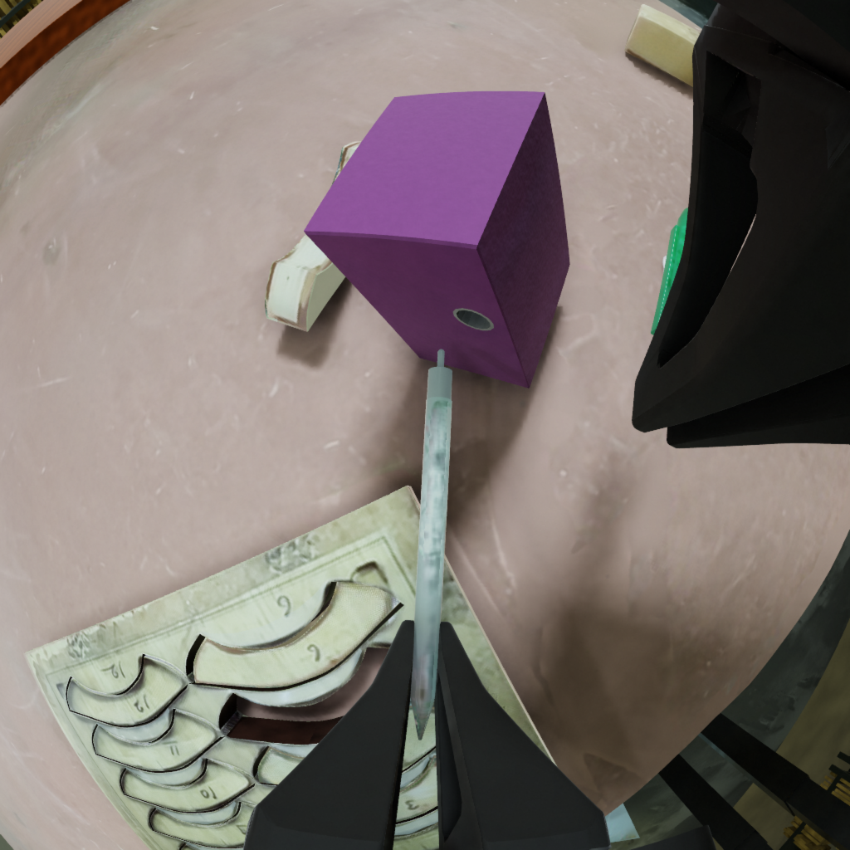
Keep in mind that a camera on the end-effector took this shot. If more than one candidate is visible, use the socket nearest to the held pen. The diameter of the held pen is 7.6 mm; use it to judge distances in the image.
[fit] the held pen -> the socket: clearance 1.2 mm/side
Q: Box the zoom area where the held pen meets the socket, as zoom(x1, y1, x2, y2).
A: zoom(370, 270, 550, 450)
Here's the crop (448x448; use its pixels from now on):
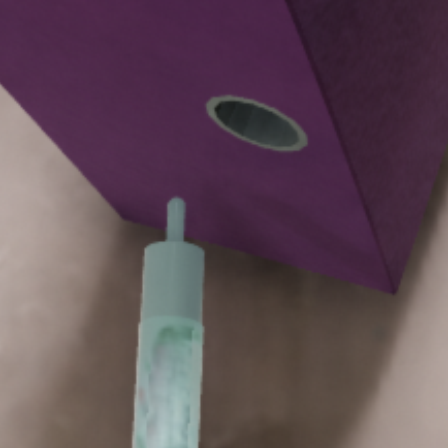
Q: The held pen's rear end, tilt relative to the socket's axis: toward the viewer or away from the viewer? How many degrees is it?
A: toward, 8°
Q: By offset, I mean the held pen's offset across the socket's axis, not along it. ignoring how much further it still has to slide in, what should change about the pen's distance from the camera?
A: make it closer
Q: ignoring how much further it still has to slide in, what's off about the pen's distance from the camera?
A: it's too far
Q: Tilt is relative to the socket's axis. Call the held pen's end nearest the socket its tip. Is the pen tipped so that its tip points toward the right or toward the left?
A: Its tip points toward the left.
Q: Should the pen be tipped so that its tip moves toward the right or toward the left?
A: Its tip should move toward the right.
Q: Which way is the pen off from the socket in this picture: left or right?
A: left
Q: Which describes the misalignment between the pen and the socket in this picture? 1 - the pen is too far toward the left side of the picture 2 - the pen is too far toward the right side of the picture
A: 1
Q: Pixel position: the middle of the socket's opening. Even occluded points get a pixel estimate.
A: (256,124)
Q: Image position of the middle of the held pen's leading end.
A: (176,198)
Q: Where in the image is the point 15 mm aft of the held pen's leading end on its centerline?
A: (171,313)
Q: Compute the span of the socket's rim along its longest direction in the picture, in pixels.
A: 90 px
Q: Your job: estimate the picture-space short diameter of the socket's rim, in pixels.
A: 34 px
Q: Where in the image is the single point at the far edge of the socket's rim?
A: (249,139)
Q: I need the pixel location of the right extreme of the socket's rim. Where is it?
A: (298,142)
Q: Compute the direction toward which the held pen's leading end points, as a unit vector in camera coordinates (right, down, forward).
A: [0.05, -0.97, 0.23]
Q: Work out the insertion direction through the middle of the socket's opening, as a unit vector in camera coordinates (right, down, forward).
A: [0.37, -0.92, 0.12]
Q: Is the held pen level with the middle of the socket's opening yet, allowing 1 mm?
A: no
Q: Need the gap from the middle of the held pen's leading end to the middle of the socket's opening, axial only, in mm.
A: 6 mm
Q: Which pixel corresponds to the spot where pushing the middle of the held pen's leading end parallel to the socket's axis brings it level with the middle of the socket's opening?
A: (194,155)
